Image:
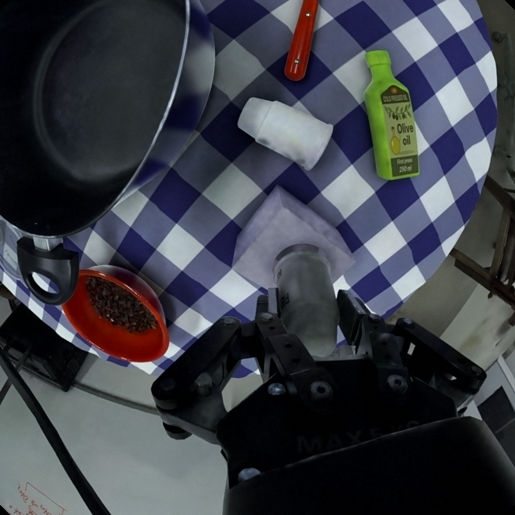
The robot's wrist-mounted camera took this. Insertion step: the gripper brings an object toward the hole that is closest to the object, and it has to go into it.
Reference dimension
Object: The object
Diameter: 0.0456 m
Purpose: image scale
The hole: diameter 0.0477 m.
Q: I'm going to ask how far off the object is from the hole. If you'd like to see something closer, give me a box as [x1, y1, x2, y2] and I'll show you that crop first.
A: [190, 210, 370, 390]
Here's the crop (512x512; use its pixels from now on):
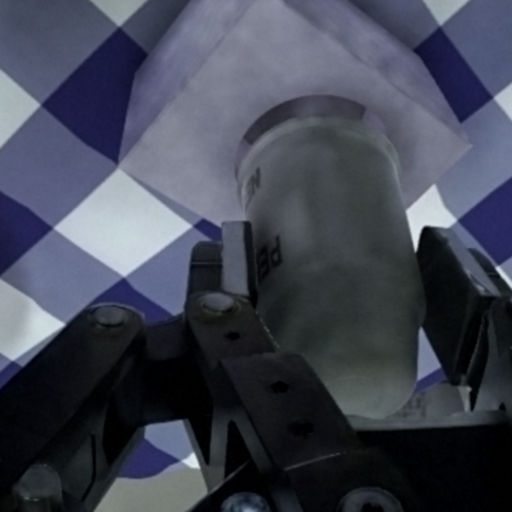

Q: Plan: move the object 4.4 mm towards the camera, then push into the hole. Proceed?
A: Not yet. That move goes the wrong way. Tilt the object's back end 3° right and 2° towards the camera, pivoting on its leading end. Shift the object 4.4 mm away from the camera. Then push it straight in.

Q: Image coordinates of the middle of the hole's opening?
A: (314, 165)

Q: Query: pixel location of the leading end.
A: (319, 182)

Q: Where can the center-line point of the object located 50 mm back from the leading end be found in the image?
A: (339, 321)

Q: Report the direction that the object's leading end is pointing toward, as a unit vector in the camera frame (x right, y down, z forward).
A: [0.05, -0.56, 0.82]

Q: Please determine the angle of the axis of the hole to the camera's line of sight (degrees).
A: 35°

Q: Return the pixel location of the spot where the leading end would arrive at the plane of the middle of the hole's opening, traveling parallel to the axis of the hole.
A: (312, 153)

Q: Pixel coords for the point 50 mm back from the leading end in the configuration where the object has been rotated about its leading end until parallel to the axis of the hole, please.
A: (348, 313)
